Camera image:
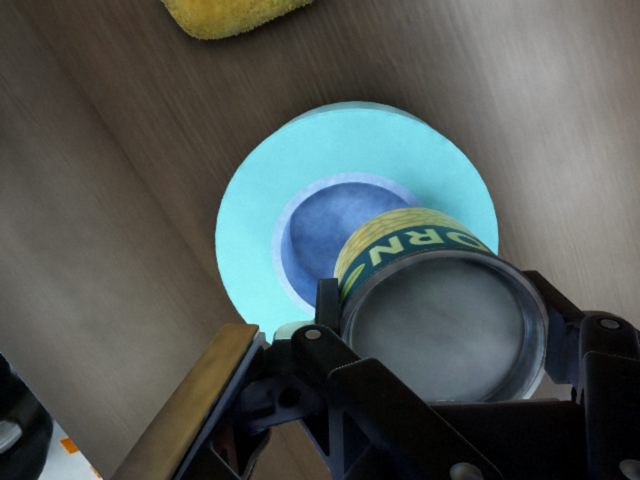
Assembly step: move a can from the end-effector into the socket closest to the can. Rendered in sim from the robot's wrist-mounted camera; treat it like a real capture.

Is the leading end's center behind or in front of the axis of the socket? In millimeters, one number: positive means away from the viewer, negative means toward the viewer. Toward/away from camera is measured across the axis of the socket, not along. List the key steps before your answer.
Leading end at (409, 280), socket at (353, 254)
Gap along the axis ≈ 19.7 mm
Pushed straight in, it lands at (404, 262)
Its miss has a component of 14.1 px away from the viewer
Scale that way ≈ 2.01 px/mm
Offset = 14.1 / 2.01 = 7.0 mm
Final answer: 7.0
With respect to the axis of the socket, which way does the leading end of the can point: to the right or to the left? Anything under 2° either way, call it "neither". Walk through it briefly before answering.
Leading end at (409, 280)
50 mm back along its center line: (437, 341)
If it were straight, that would be at (426, 348)
The difference has a component of 11.9 px to the right
At about 3.22 px/mm, that's 11.9 / 3.22 = 3.7 mm
Its rear end leans asin(3.7 / 50) = 4° that way, so its leading end points to the left
Final answer: Left
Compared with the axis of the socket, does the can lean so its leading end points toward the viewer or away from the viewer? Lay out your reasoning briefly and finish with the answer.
If it were straight, the can would be seen about 26° from end-on
It's seen about 25° from end-on
Its rear end leans 26 - 25 = 1° toward the viewer, so its leading end points away from the viewer
Final answer: Away
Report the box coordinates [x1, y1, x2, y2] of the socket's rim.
[280, 182, 427, 318]
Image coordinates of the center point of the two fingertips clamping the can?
(421, 292)
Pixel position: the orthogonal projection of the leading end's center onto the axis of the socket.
(353, 271)
